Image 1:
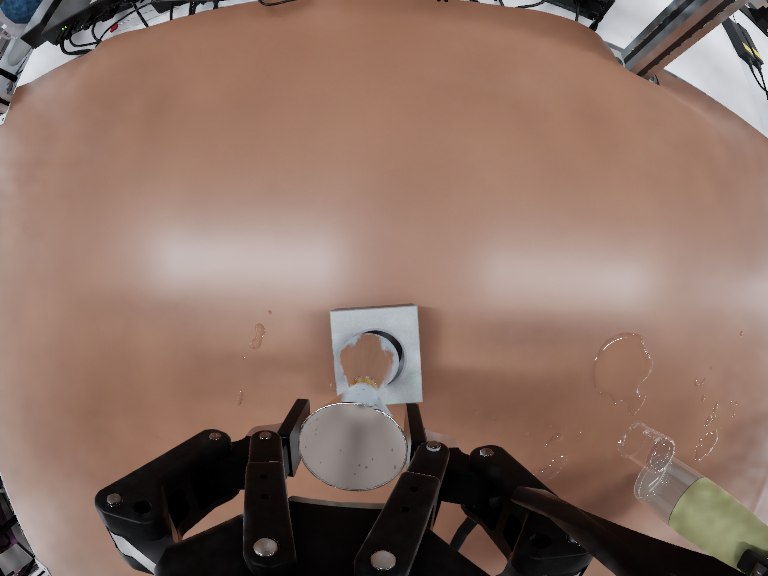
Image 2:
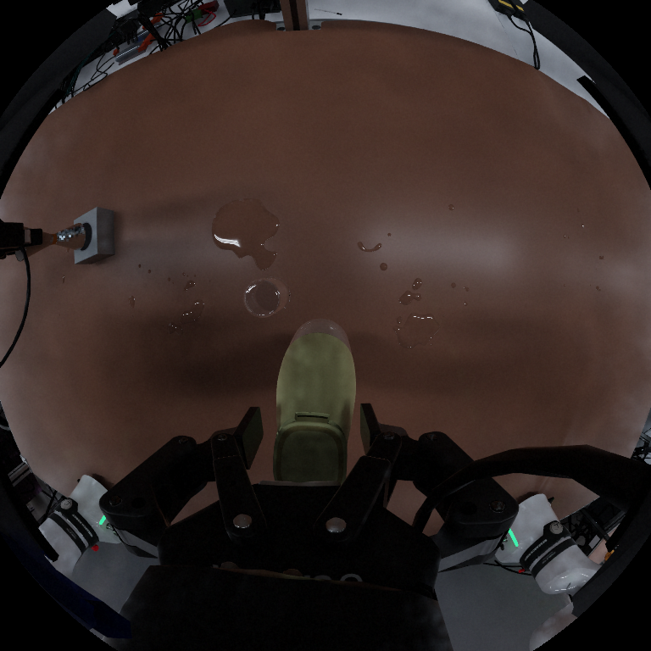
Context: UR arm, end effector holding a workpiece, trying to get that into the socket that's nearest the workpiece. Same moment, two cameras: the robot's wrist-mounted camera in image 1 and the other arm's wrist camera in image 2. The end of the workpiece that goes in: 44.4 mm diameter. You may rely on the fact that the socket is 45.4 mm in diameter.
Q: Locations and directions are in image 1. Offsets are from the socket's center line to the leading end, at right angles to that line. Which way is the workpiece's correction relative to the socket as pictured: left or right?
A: Right
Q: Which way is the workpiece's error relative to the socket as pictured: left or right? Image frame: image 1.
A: Left
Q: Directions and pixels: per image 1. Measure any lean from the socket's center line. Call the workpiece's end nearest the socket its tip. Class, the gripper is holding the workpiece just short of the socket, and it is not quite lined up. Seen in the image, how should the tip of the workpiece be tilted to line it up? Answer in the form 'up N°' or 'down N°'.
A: down 7°
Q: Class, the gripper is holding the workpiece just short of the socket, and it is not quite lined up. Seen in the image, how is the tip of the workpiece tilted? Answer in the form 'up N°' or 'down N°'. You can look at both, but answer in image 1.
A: up 7°
